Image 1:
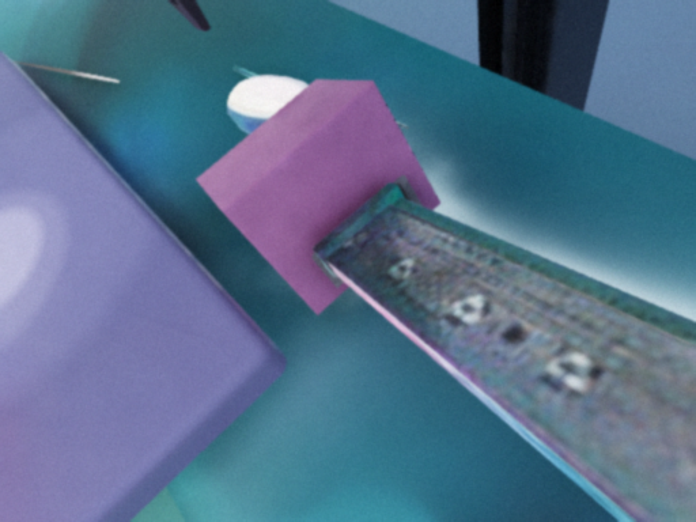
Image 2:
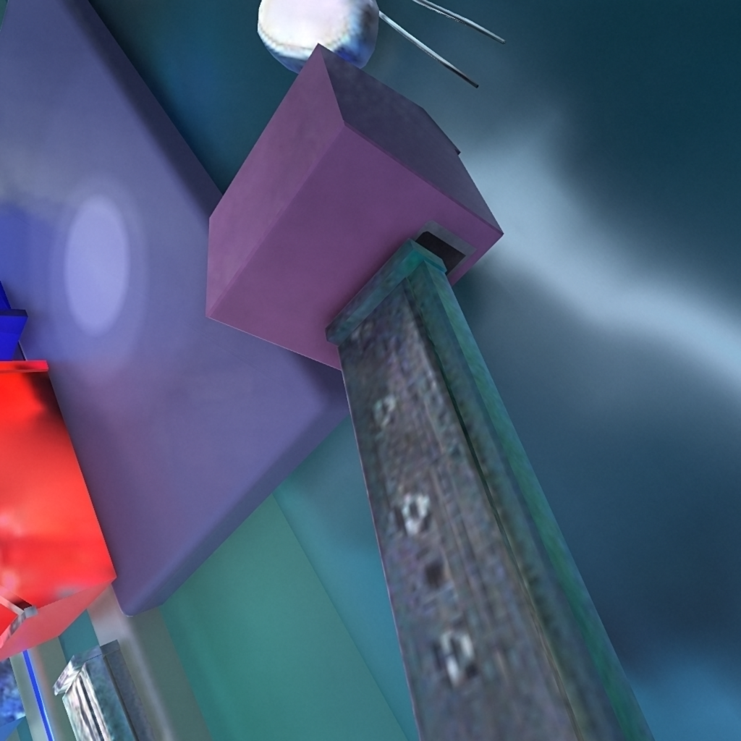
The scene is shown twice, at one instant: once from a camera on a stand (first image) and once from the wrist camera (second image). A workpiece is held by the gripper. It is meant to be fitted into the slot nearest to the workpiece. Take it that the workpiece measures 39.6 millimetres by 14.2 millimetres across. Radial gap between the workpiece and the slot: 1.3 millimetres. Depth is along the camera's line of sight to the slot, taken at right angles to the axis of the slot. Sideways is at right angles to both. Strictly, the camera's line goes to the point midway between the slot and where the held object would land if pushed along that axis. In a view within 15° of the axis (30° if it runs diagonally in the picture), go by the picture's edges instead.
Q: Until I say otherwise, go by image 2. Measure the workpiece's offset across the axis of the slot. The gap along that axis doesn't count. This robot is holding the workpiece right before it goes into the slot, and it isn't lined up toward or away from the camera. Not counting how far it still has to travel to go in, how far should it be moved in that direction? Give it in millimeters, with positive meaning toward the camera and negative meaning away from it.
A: -3.0 mm
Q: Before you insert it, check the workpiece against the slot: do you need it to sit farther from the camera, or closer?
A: Farther
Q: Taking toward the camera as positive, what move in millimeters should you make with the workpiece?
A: -3.0 mm
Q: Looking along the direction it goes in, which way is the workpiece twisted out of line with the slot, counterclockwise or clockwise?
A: It's twisted 2° clockwise out of line.
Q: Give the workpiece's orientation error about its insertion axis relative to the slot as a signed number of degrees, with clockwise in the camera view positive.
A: 2°
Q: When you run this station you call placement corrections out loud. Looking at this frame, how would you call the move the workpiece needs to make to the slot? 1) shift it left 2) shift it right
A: 2
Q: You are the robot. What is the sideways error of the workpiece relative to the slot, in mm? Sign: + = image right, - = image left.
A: -5.8 mm
